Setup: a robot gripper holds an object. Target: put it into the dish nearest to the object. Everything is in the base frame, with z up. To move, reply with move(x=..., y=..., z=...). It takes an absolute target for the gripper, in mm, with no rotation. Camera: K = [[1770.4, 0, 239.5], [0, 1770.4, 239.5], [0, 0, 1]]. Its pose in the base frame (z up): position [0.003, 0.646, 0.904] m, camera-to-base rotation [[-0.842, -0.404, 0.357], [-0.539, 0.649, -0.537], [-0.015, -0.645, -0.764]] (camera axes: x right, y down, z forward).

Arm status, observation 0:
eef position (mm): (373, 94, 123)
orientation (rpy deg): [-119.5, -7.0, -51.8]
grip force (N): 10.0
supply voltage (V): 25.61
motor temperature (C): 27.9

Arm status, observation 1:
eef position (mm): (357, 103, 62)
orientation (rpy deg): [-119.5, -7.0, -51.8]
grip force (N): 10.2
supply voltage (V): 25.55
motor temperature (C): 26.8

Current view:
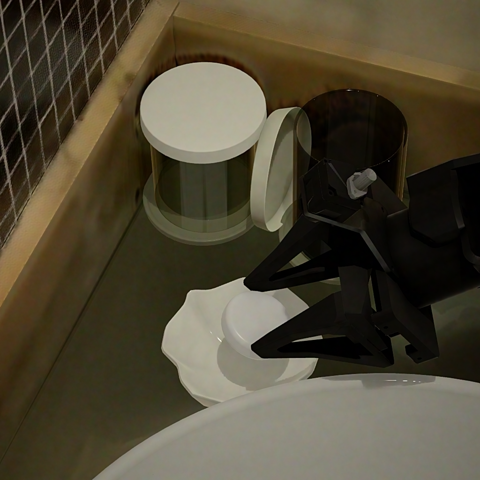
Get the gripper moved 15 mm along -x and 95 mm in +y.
move(x=342, y=198, z=62)

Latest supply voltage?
25.55 V

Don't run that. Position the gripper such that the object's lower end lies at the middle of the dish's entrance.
move(x=364, y=106, z=51)

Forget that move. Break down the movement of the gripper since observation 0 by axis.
(-16, 9, -61)
